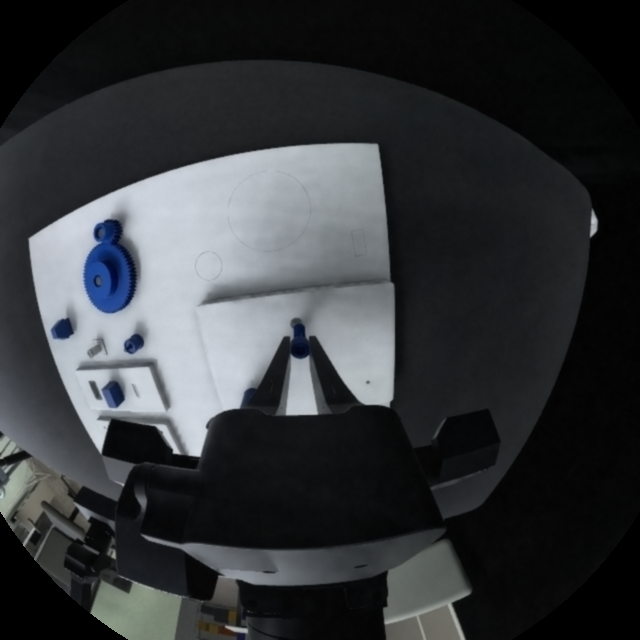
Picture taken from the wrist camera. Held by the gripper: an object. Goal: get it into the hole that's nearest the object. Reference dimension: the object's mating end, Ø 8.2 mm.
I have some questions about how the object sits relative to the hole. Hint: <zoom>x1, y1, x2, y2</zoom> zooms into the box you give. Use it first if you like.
<zoom>250, 300, 350, 400</zoom>
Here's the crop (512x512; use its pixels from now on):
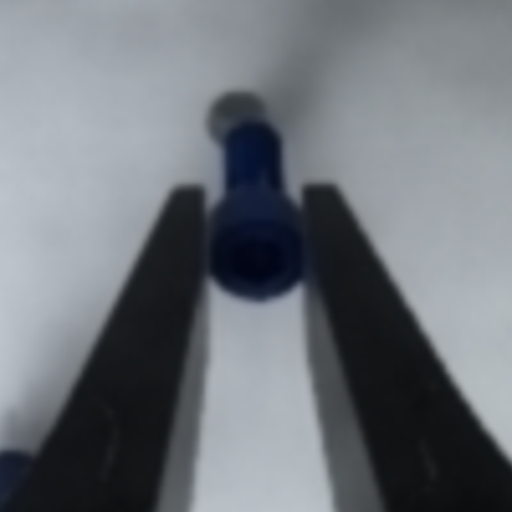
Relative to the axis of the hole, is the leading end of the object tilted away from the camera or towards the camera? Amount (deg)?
Towards, 12°
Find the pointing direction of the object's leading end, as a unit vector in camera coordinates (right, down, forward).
[-0.09, -0.48, 0.87]
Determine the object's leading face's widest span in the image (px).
58 px
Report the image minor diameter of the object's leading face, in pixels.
50 px
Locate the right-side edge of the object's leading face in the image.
(281, 142)
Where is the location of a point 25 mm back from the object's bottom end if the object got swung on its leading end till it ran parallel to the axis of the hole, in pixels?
(253, 207)
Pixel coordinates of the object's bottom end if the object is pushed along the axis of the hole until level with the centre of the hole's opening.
(251, 139)
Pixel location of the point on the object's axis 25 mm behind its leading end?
(256, 244)
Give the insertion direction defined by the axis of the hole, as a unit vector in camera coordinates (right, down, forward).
[-0.09, -0.29, 0.95]
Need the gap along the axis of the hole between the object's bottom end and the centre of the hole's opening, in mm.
2.0 mm
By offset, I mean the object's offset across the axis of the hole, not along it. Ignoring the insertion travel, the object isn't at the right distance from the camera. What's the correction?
Bring it closer to the camera.
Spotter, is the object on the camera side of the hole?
No
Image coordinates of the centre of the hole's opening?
(239, 121)
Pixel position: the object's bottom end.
(251, 143)
